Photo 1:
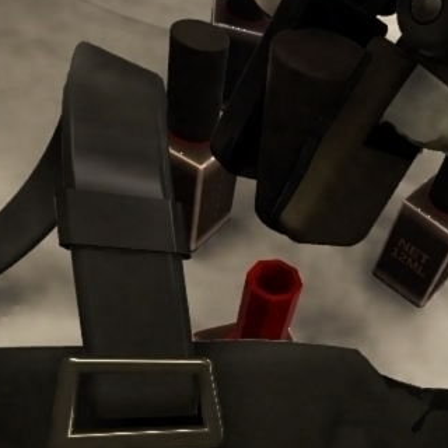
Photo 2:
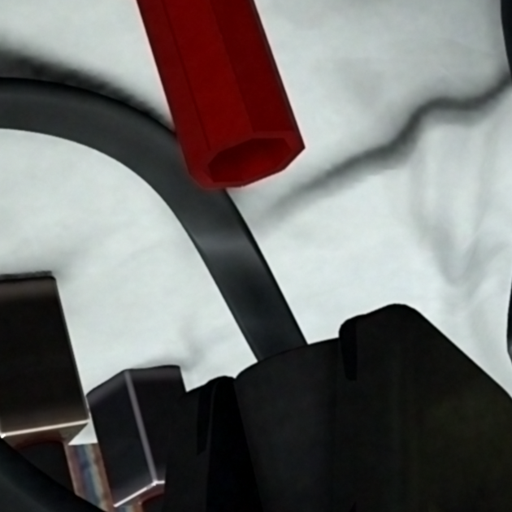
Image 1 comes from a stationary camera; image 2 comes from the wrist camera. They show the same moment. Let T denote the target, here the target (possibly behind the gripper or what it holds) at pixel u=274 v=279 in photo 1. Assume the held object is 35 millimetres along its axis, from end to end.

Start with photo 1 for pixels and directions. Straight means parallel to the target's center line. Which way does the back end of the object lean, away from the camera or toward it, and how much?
Away from the camera, 2.6 degrees.
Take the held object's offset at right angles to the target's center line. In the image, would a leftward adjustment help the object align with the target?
Yes
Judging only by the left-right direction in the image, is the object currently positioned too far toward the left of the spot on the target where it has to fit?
No
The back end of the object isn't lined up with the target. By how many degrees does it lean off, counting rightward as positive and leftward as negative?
-4.4°
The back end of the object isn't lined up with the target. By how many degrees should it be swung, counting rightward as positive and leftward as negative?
+4.4°
